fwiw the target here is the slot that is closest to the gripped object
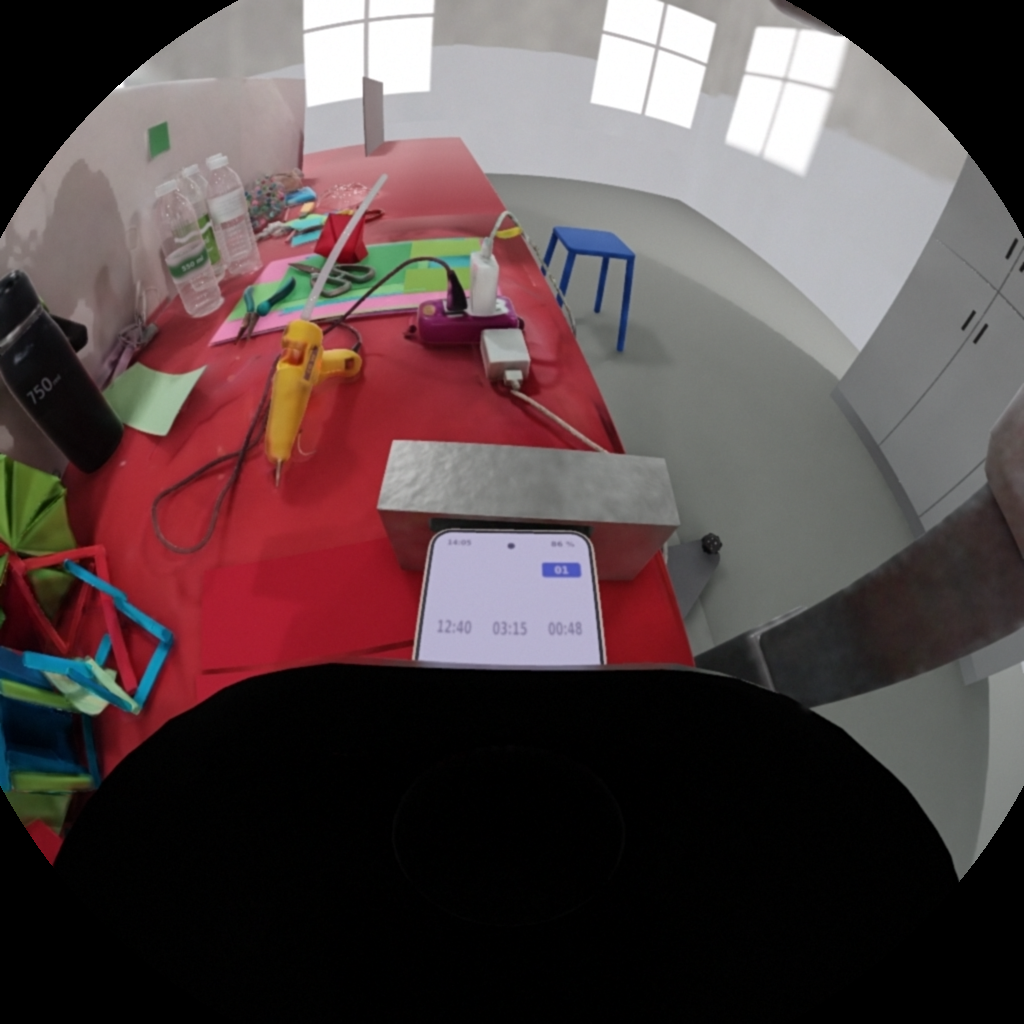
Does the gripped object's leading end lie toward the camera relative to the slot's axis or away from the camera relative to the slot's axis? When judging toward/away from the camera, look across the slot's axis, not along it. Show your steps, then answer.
Leading end at (511, 534), slot at (511, 529)
Gap along the axis ≈ 4.7 mm
Pushed straight in, it lands at (511, 526)
Its miss has a component of 3.2 px toward the camera
Scale that way ≈ 0.97 px/mm
Offset = 3.2 / 0.97 = 3.3 mm
=> toward

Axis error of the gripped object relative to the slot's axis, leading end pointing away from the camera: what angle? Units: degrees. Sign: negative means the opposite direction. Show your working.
Leading end at (511, 534)
50 mm back along its center line: (509, 627)
If it were straight, that would be at (509, 632)
The difference has a component of 4.3 px toward the camera
At about 0.57 px/mm, that's 4.3 / 0.57 = 7.5 mm
Its back end leans asin(7.5 / 50) = 9° that way, so its leading end points away from the camera
=> 9

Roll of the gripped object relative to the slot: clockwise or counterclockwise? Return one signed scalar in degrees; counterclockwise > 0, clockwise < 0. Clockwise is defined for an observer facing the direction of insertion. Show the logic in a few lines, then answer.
Across its leading end, its midline runs from (442, 533) to (579, 535)
Matched to the slot, that would run from (442, 530) to (578, 538)
So it's rolled about 4° counterclockwise
=> 4
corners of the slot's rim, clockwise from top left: (427, 517), (595, 526), (588, 540), (430, 532)
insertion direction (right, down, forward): [0.01, -0.85, 0.52]
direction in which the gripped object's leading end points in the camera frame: [0.01, -0.76, 0.64]
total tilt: 9 degrees
